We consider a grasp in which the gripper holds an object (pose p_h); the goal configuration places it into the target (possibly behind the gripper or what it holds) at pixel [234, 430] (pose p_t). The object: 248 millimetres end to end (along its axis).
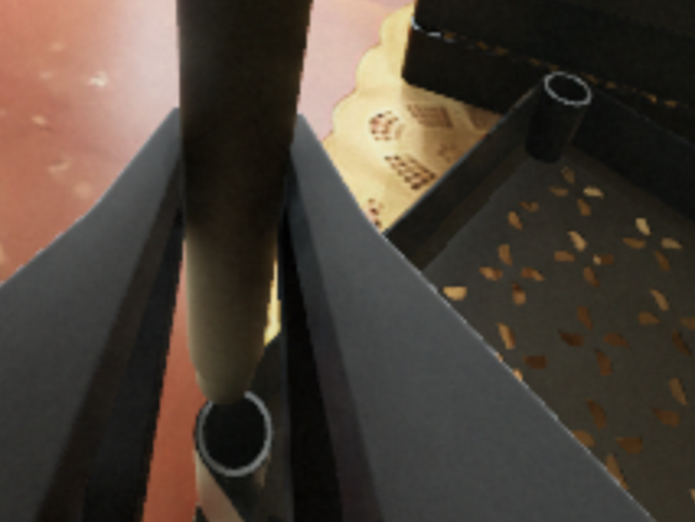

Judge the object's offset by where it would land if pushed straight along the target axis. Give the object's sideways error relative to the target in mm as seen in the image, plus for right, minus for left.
-3 mm
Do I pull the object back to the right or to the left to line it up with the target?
right
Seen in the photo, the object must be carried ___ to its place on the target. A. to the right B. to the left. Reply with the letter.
A
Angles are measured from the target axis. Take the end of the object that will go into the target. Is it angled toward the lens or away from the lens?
Away from the lens
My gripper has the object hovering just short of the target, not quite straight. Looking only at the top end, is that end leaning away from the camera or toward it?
Toward the camera.
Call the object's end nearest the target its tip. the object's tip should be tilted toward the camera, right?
yes
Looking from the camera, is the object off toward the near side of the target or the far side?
Far side
